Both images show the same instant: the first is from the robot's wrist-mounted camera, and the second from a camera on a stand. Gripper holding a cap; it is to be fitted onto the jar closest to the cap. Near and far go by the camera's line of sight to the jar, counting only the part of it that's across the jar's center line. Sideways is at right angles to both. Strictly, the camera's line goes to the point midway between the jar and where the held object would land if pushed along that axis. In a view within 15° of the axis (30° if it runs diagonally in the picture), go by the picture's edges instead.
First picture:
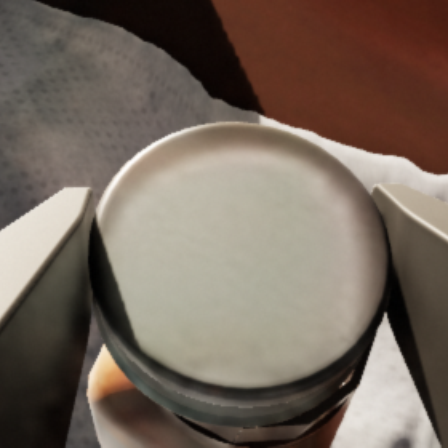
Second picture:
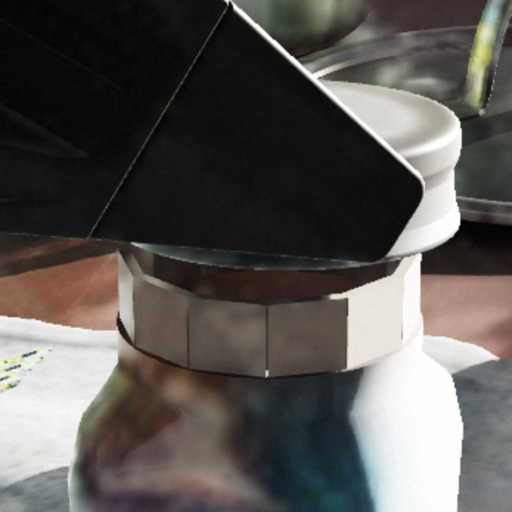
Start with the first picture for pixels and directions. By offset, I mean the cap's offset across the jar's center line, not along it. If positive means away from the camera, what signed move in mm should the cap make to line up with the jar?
-0.8 mm
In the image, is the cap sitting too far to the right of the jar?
No
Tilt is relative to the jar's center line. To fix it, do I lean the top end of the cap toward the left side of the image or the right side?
Right side
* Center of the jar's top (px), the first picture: (259, 304)
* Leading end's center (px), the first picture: (233, 281)
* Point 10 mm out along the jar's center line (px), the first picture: (272, 277)
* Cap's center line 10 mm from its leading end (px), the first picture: (239, 251)
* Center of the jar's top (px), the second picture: (269, 249)
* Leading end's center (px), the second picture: (285, 220)
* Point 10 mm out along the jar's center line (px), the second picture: (269, 168)
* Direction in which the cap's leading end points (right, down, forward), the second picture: [-0.01, 0.93, 0.37]
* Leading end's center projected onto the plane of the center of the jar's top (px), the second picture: (285, 236)
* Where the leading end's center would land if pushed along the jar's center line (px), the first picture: (231, 286)
